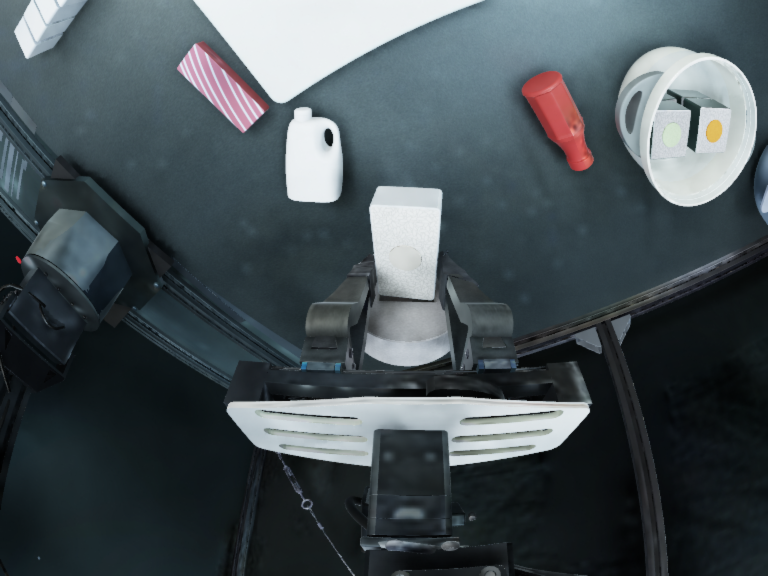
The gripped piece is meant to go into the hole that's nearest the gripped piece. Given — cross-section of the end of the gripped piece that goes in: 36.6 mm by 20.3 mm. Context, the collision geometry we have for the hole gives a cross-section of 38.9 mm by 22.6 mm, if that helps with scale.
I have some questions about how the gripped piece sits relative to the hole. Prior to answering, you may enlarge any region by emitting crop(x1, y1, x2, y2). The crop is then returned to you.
crop(320, 180, 480, 340)
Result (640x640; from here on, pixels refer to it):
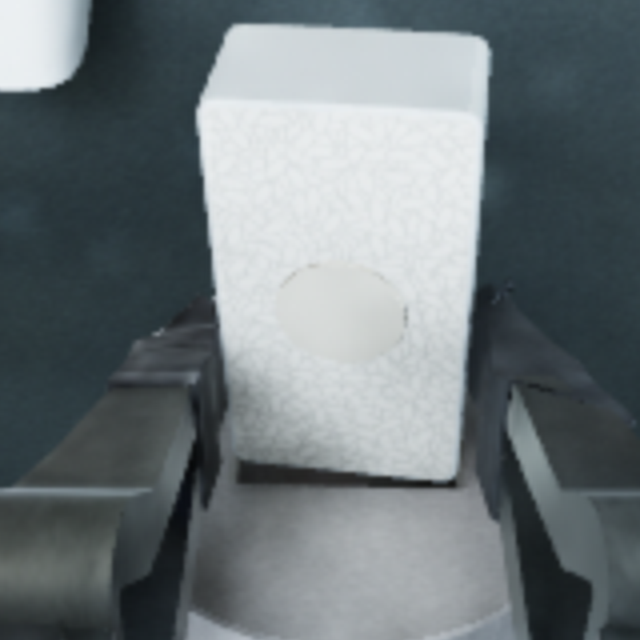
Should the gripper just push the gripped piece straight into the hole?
Not yet. Twist the gripped piece 6.6° anticlockwise, as seen from its back end. Then guide it straight in.
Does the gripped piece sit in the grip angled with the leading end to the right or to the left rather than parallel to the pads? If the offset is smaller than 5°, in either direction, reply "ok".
ok
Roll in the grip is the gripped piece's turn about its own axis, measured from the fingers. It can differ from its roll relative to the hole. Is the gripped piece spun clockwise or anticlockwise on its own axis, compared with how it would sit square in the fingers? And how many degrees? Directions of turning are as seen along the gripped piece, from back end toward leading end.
clockwise, 7.9°
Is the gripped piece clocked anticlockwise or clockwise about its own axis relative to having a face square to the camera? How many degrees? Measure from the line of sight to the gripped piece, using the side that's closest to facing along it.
clockwise, 7.4°
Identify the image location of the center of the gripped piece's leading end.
(351, 427)
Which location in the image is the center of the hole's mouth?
(348, 435)
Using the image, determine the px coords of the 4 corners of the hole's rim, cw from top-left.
(237, 384), (461, 389), (466, 489), (227, 483)
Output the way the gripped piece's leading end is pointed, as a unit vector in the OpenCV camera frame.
[0.05, 0.68, 0.73]
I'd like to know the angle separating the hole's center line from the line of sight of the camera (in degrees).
42.1°
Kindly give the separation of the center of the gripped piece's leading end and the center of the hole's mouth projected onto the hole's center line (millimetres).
2 mm
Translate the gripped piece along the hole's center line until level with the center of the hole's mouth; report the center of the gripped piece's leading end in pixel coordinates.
(351, 434)
